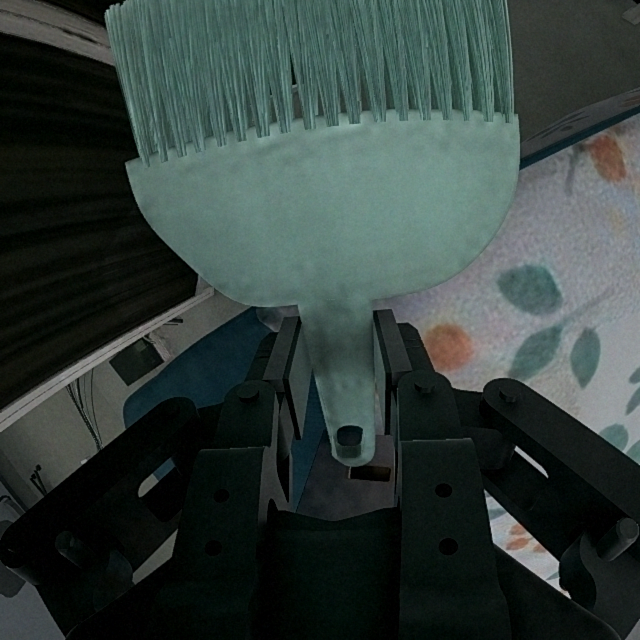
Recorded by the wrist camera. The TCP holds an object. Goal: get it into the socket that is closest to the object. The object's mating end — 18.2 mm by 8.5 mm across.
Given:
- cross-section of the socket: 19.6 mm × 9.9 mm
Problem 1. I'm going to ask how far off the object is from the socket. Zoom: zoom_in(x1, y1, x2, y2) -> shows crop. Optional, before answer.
zoom_in(230, 330, 420, 520)
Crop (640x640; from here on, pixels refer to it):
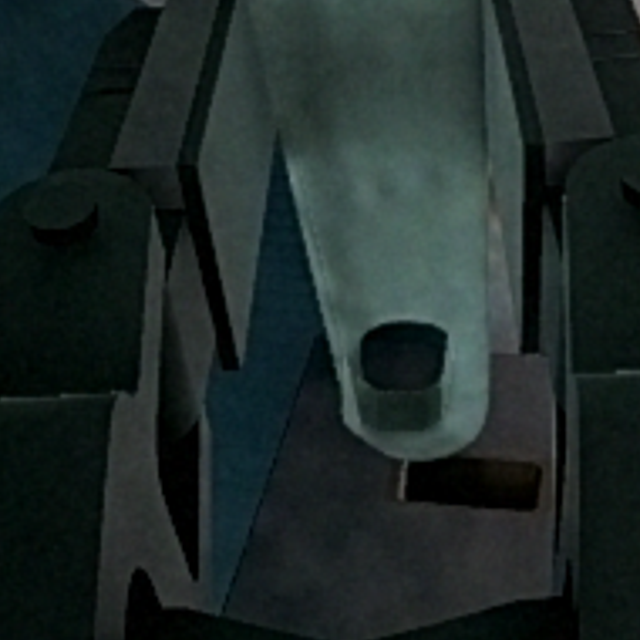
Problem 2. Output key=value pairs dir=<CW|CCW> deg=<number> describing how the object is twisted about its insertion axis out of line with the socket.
dir=CCW deg=7
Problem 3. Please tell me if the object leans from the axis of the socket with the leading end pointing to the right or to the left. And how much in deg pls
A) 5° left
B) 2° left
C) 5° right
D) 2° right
C
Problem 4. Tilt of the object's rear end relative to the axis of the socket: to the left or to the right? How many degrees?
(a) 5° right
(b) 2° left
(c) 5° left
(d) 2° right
c
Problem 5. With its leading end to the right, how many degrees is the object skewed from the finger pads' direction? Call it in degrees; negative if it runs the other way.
+1
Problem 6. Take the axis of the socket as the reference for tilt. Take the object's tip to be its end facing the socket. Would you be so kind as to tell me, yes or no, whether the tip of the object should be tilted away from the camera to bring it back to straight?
No
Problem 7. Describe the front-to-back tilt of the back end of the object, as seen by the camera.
Leaning toward the camera
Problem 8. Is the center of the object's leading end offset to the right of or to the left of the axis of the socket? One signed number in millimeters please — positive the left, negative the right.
+7.1
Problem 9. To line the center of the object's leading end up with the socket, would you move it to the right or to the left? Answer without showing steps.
Right
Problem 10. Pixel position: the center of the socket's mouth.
(471,481)
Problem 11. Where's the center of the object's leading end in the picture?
(423,441)
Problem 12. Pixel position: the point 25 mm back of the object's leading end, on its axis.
(410,314)
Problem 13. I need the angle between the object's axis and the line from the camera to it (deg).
38
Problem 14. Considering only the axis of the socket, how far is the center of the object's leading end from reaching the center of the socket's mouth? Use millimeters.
8.2 mm
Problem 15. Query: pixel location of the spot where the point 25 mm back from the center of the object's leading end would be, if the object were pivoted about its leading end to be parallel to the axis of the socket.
(431,294)
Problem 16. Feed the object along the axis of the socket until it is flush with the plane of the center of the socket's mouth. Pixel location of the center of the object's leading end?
(420,482)
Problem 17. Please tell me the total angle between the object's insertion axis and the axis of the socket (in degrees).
10
